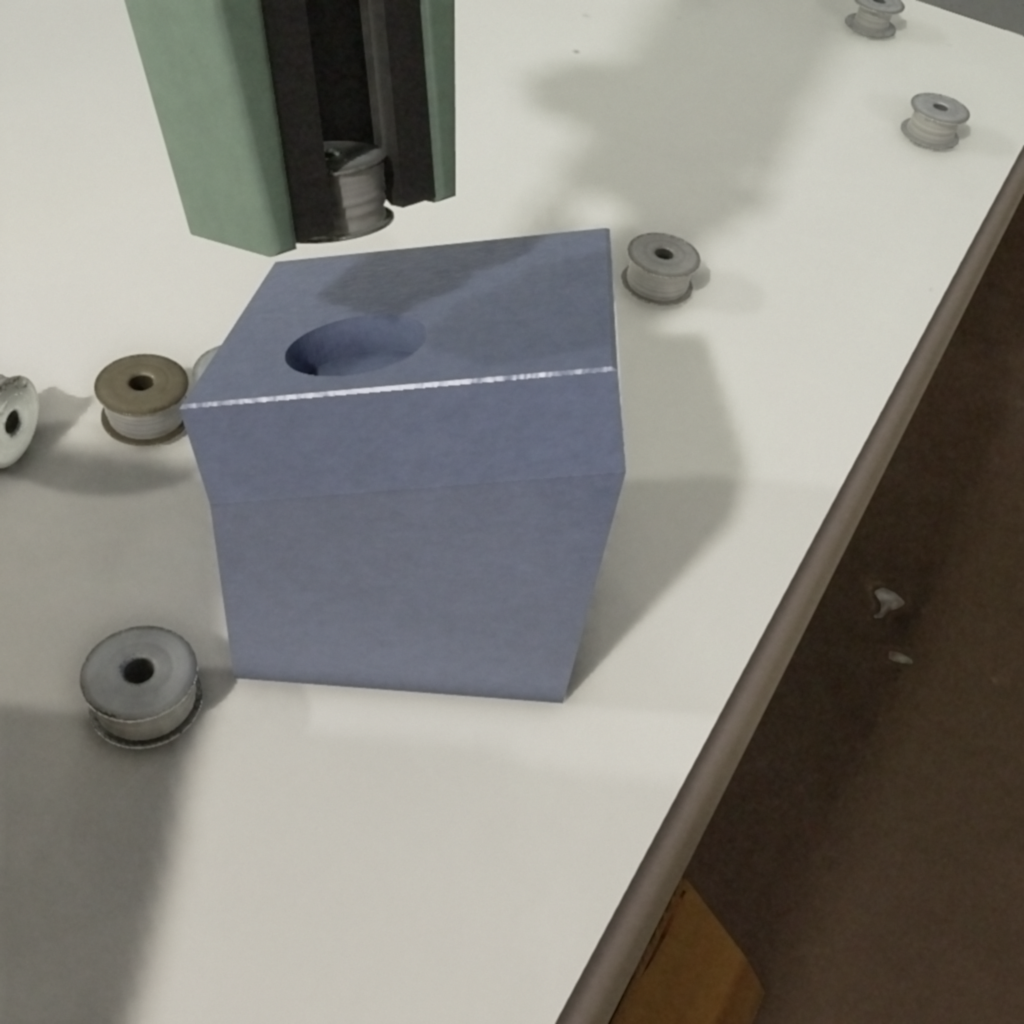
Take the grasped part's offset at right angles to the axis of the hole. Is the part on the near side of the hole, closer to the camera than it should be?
No
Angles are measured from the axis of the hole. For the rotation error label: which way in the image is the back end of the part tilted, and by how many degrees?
Right, 4°
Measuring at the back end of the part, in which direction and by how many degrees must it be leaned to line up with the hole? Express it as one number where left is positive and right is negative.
+4°
